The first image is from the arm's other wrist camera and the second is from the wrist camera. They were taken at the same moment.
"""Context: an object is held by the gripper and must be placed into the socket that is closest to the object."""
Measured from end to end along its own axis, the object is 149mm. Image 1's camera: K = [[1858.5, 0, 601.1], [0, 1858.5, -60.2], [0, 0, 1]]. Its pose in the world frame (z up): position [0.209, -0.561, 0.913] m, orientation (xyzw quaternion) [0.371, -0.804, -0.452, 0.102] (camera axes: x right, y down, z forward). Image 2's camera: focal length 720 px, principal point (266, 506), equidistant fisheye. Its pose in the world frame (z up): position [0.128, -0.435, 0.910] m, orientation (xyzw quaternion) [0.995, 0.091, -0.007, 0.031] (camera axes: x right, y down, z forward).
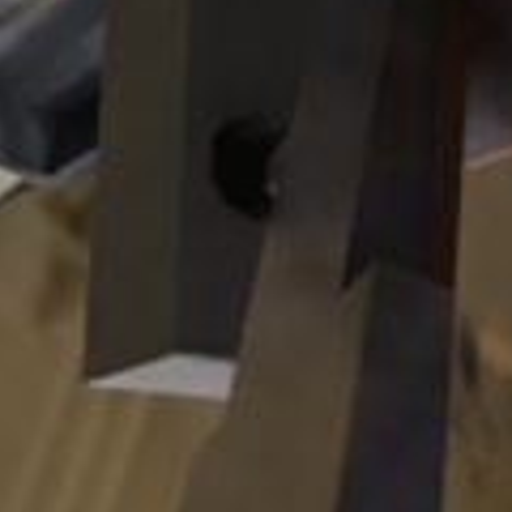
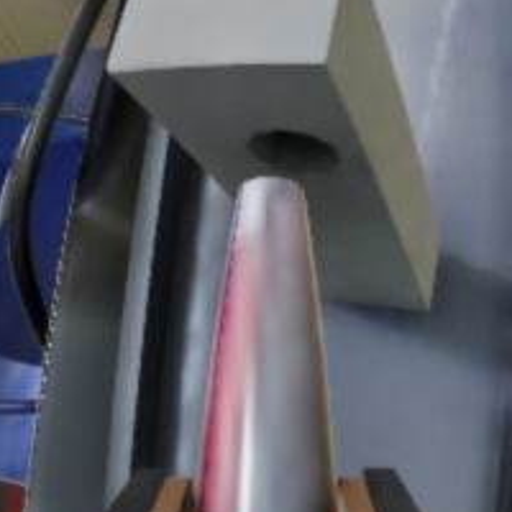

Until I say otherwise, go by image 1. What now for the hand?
Swing the object's tail end 5 deg toward the bottom of the picture and 9 deg to the far side, pivoting on its leading end. Shift the object 3 mm toward the top of the picture and 1 mm to the far side. Then push it straight in.
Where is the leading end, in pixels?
(299, 179)
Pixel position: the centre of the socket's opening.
(257, 164)
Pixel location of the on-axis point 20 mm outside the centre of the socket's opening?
(369, 117)
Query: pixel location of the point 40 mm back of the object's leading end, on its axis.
(492, 60)
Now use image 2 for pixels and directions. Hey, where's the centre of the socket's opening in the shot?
(293, 152)
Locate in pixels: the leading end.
(271, 190)
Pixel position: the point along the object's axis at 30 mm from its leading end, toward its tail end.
(267, 435)
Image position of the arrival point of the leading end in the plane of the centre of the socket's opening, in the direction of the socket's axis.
(281, 141)
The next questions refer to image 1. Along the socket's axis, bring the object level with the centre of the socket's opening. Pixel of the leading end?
(262, 193)
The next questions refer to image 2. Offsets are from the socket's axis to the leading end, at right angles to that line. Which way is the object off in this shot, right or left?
It's off to the left.
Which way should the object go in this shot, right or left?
It should go right.
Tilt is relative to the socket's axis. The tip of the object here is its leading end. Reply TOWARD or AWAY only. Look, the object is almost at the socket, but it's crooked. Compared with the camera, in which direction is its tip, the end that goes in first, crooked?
AWAY
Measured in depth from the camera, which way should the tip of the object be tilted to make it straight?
Toward the camera
